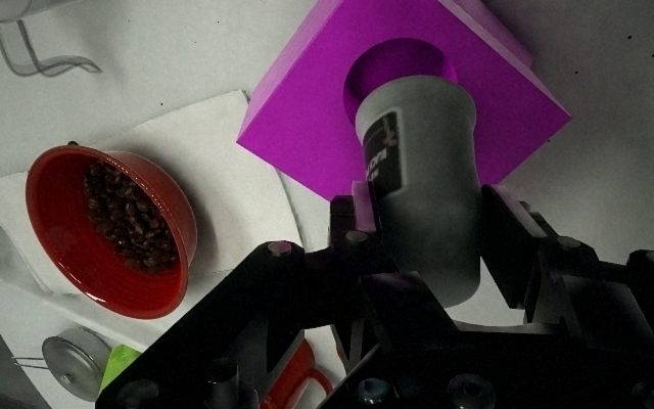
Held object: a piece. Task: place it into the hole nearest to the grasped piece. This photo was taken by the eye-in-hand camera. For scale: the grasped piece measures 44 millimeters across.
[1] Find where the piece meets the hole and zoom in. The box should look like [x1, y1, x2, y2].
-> [180, 0, 580, 400]
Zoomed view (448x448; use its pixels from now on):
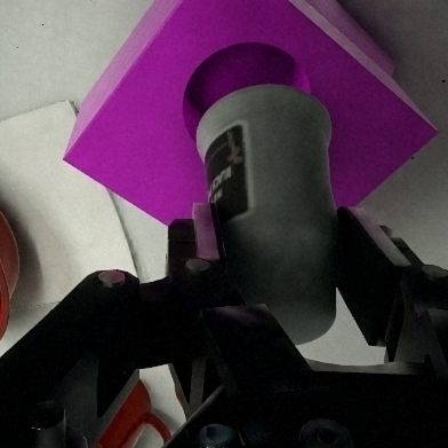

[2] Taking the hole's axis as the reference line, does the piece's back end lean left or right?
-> Left

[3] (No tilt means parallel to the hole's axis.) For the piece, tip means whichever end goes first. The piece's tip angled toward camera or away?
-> toward

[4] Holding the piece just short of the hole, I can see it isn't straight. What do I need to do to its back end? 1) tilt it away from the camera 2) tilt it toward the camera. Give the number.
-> 2
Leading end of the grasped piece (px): (262, 133)
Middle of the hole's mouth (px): (246, 106)
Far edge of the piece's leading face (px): (275, 173)
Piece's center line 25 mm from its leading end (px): (268, 192)
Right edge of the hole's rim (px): (309, 87)
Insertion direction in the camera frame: [0.02, -0.57, 0.82]
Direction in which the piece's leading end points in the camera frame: [0.02, -0.83, 0.56]
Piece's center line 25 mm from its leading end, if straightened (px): (272, 170)
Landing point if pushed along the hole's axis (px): (254, 103)
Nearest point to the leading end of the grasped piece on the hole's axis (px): (253, 136)
